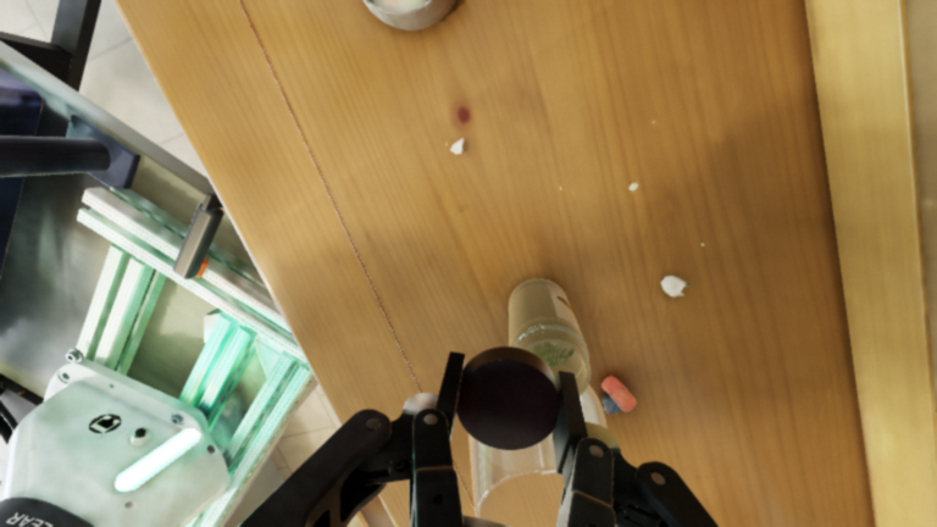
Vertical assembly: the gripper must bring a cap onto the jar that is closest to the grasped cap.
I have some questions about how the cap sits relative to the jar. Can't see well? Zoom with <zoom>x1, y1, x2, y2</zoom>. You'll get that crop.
<zoom>340, 237, 630, 527</zoom>
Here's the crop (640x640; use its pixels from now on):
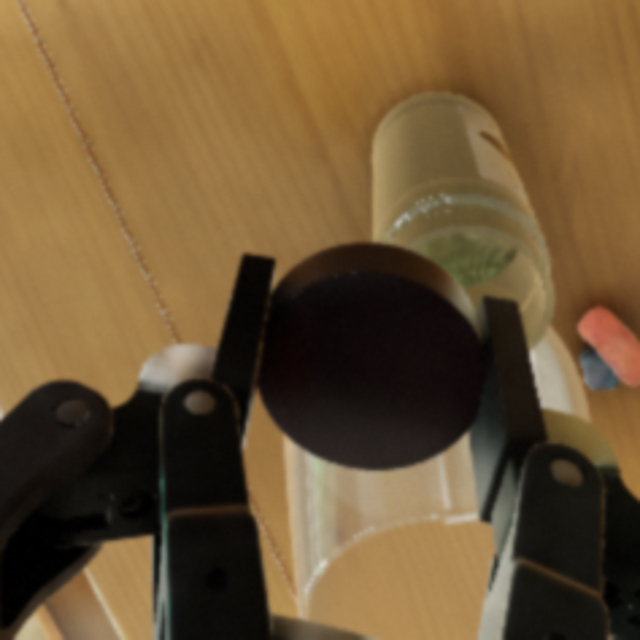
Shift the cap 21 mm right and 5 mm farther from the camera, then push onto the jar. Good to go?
Yes. It's already straight, so go ahead.
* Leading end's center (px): (369, 338)
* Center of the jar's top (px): (466, 301)
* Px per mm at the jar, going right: 4.6
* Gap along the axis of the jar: 19 mm
